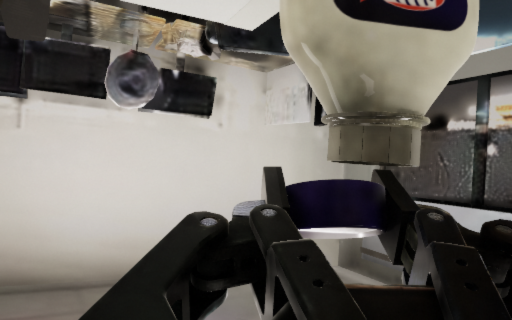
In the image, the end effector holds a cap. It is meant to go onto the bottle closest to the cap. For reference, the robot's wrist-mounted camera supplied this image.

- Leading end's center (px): (330, 190)
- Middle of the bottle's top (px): (371, 163)
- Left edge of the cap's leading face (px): (278, 191)
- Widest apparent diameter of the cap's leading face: 106 px
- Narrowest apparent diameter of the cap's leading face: 22 px
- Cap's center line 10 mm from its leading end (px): (331, 215)
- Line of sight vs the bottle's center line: 88°
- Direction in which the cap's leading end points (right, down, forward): [0.02, -0.96, 0.29]
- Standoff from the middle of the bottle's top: 11.5 mm
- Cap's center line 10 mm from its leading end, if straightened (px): (328, 215)
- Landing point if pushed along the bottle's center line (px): (332, 161)
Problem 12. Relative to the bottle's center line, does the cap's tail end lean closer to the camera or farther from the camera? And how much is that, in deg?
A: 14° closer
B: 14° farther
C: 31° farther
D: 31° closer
A
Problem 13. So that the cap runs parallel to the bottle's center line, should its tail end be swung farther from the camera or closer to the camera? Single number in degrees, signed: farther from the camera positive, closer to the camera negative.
14
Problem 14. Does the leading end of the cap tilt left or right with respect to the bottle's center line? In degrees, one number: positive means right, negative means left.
-6
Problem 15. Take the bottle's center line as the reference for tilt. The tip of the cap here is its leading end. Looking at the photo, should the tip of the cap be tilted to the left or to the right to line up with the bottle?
To the right.
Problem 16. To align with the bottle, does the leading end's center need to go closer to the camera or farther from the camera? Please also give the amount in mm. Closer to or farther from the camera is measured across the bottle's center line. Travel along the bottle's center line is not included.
Unclear from this view: probably between 1.0 mm closer and 27.0 mm farther. A closer look or another angle would help.
